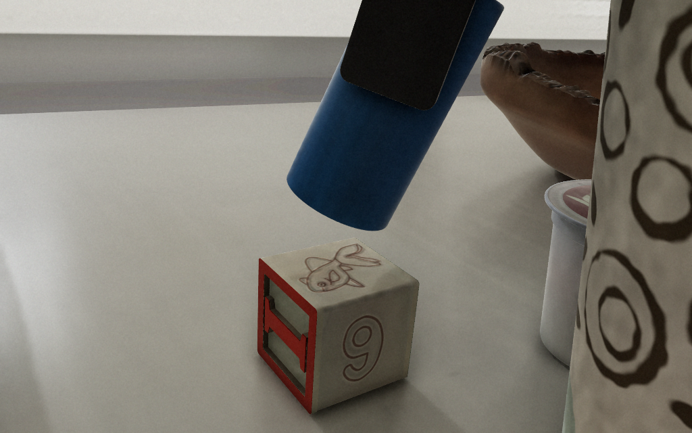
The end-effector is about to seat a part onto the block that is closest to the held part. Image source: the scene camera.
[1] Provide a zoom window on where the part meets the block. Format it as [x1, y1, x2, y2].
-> [200, 90, 500, 390]
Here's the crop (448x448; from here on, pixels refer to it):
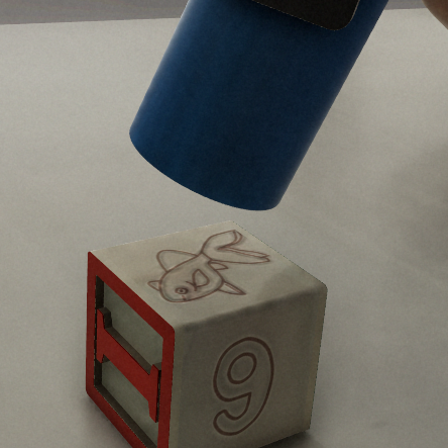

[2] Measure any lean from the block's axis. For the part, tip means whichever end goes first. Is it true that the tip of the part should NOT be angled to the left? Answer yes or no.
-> yes

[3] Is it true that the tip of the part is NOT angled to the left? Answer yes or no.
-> no

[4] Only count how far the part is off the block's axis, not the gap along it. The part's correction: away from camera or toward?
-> Toward the camera.

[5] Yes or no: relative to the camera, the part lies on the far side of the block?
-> Yes

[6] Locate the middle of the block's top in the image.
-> (205, 266)

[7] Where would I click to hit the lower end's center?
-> (204, 165)

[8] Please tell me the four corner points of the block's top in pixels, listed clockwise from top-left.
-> (86, 248), (229, 218), (329, 285), (174, 328)

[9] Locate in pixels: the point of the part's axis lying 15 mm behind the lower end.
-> (242, 90)

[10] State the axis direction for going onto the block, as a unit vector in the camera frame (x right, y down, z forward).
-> [-0.07, 0.92, 0.38]

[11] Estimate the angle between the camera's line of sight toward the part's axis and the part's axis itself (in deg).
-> 71.2

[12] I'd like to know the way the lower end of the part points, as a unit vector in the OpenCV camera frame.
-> [-0.43, 0.84, 0.34]

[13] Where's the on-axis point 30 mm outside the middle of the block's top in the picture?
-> (217, 97)

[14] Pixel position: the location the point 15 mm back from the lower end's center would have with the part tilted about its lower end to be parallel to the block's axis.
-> (210, 82)

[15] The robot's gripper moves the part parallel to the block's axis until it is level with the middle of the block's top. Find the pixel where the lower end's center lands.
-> (199, 241)
